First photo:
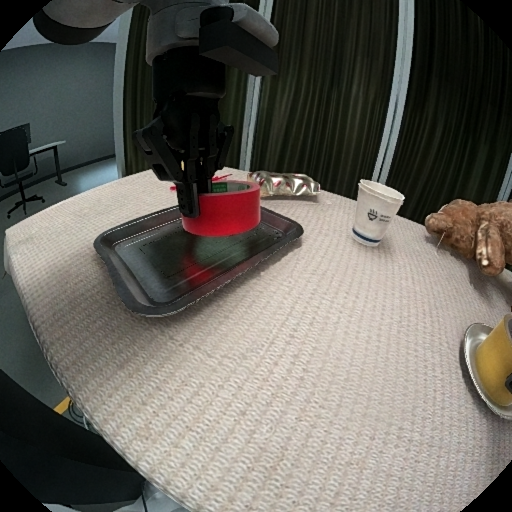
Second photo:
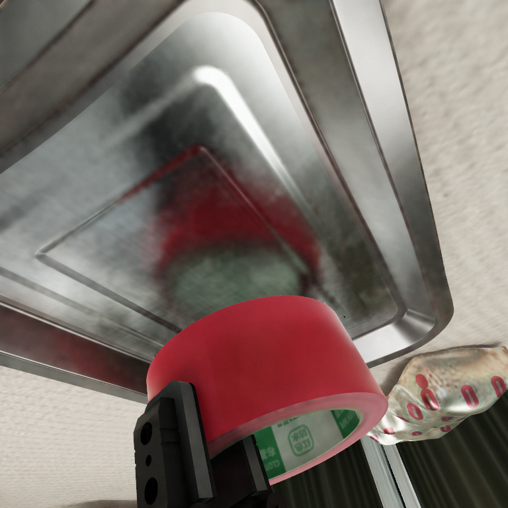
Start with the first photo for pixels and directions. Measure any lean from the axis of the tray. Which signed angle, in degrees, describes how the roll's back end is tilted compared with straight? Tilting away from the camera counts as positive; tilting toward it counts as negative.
+6°

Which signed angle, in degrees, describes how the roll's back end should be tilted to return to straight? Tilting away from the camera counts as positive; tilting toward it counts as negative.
-6°

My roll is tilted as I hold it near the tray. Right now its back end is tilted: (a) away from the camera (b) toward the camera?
a

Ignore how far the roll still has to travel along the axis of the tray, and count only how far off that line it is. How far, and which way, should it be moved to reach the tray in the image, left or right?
27 mm left

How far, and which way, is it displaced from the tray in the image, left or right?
27 mm right

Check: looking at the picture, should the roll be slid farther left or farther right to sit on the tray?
Farther left

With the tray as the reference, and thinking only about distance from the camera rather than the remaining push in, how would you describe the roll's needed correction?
Closer to the camera

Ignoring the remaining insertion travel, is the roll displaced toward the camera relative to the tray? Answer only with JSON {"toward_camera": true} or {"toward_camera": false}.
{"toward_camera": false}

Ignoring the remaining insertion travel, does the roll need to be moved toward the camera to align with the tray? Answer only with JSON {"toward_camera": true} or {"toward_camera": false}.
{"toward_camera": true}

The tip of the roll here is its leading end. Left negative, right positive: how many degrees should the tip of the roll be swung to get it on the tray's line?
-5°

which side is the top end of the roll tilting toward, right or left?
left

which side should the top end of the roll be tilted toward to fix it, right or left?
right
